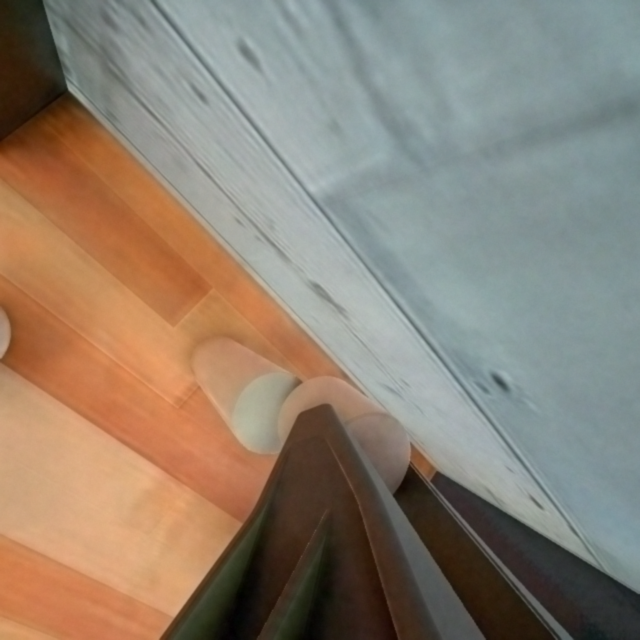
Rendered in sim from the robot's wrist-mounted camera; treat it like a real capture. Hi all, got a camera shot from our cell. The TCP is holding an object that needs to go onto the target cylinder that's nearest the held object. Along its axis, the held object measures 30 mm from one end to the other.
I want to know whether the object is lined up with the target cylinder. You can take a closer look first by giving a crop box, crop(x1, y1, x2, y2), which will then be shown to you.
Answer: crop(200, 310, 440, 550)
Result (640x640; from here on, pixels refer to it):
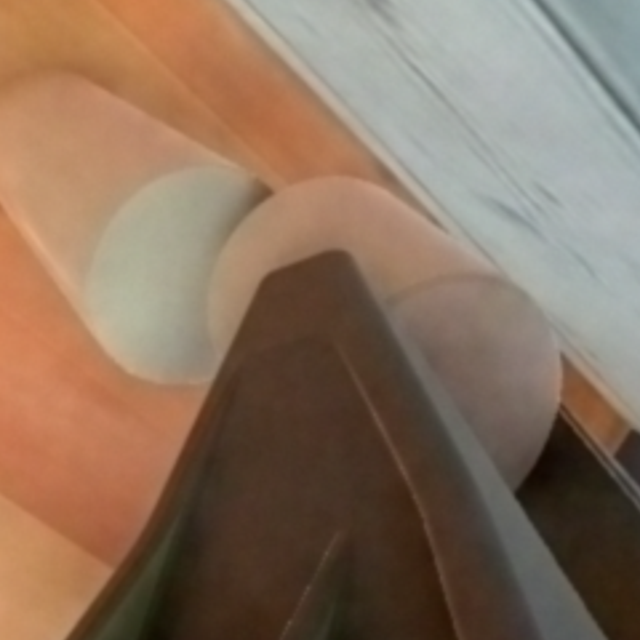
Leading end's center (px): (320, 289)
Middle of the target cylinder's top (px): (198, 275)
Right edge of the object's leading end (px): (424, 274)
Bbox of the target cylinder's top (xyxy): [85, 164, 300, 386]
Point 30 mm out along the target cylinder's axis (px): (298, 365)
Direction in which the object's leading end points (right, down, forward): [-0.39, -0.18, 0.90]
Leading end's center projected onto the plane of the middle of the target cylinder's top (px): (269, 253)

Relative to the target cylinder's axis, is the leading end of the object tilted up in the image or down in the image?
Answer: Up

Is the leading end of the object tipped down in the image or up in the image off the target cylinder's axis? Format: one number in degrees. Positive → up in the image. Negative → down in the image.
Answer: 5

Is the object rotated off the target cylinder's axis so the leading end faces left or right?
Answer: Right

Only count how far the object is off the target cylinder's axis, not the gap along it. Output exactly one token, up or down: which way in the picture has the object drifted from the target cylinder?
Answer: up

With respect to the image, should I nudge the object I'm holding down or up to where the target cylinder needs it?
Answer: down
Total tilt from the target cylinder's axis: 6°
